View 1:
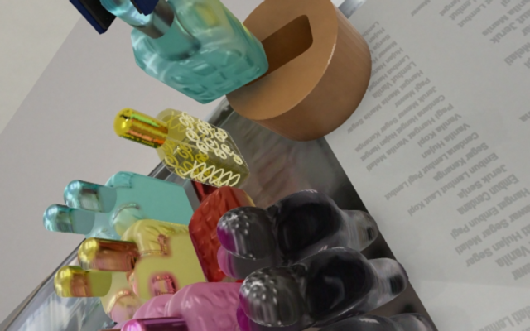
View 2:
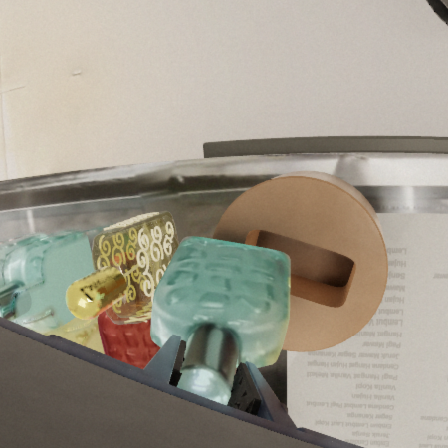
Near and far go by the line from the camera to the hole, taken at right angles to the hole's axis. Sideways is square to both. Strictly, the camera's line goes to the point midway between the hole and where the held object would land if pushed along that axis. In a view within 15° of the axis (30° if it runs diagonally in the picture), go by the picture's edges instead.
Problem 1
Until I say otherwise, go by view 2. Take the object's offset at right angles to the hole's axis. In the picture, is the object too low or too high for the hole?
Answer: It's too high in the picture.

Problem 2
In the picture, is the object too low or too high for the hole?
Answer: It's too high in the picture.

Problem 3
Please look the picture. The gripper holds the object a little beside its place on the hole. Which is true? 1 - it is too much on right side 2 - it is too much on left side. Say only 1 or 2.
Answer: 2

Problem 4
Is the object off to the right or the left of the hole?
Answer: It's off to the left.

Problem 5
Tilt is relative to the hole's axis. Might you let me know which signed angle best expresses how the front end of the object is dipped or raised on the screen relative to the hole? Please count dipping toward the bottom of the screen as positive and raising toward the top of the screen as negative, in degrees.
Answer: -10°

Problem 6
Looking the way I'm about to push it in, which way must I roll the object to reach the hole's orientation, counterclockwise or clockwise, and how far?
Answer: Clockwise, 4°.

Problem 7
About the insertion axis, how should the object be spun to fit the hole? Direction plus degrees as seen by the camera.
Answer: CW 4°

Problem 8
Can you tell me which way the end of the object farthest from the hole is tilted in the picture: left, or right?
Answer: Right
